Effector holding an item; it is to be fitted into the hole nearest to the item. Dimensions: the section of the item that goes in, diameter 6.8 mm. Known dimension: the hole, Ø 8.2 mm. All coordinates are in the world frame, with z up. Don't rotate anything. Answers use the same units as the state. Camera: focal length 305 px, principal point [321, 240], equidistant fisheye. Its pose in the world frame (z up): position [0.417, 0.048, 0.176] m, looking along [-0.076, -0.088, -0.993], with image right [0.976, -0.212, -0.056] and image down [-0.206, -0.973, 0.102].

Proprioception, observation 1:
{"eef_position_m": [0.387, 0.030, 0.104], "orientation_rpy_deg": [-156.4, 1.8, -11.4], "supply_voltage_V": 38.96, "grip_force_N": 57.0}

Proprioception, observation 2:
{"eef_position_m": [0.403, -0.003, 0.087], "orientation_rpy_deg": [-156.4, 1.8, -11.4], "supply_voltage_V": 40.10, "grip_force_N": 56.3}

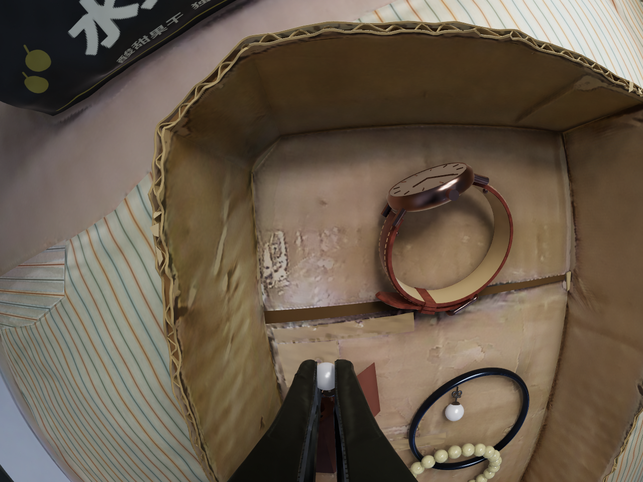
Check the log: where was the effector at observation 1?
[0.387, 0.030, 0.104]
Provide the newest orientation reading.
[-156.4, 1.8, -11.4]
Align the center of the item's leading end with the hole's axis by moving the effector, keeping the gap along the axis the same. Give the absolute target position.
[0.396, -0.003, 0.086]
